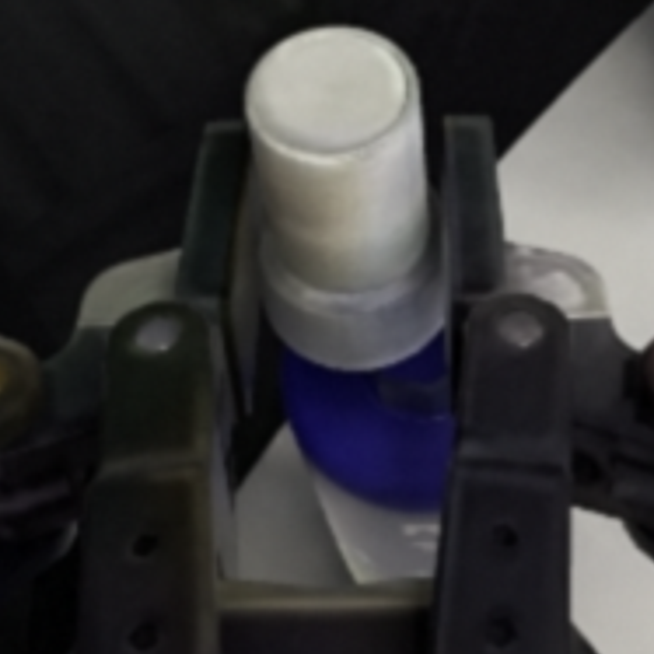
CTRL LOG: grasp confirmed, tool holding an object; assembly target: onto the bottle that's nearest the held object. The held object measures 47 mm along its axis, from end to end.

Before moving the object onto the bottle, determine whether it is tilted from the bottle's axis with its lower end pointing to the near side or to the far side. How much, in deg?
8° to the near side

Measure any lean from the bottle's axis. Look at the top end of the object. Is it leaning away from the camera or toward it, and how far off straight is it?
Away from the camera, 8 degrees

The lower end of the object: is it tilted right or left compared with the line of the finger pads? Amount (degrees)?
1° right

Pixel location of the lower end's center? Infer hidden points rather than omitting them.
(358, 284)

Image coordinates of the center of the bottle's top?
(417, 326)

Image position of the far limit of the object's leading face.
(350, 205)

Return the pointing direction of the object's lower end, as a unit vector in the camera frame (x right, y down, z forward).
[0.06, 0.60, 0.80]

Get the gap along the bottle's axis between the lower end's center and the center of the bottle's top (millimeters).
21.6

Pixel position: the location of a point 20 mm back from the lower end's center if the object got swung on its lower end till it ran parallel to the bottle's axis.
(349, 229)

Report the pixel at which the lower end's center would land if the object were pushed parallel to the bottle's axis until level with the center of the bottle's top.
(367, 334)
